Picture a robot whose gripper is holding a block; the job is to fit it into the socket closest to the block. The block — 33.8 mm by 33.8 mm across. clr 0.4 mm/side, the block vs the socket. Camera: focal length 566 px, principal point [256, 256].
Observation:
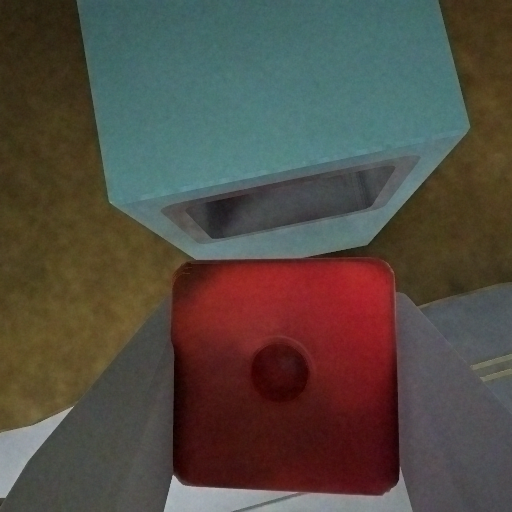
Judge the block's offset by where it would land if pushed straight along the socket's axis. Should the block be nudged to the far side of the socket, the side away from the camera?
Yes
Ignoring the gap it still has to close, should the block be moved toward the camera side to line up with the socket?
No
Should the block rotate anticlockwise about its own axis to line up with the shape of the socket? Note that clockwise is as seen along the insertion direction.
no
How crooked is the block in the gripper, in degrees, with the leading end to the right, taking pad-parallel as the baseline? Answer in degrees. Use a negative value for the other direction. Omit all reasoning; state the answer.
0.1
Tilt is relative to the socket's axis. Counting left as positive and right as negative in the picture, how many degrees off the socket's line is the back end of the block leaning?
11.1°
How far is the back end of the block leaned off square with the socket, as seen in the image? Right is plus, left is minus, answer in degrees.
-11.1°
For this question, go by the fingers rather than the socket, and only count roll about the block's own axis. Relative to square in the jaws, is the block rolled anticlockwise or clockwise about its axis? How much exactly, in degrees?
7.0° anticlockwise
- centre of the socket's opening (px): [290, 208]
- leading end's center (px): [290, 266]
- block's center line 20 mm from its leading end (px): [290, 382]
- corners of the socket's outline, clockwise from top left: [181, 207], [399, 162], [370, 208], [213, 240]
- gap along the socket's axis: 11.2 mm
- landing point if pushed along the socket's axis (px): [277, 205]
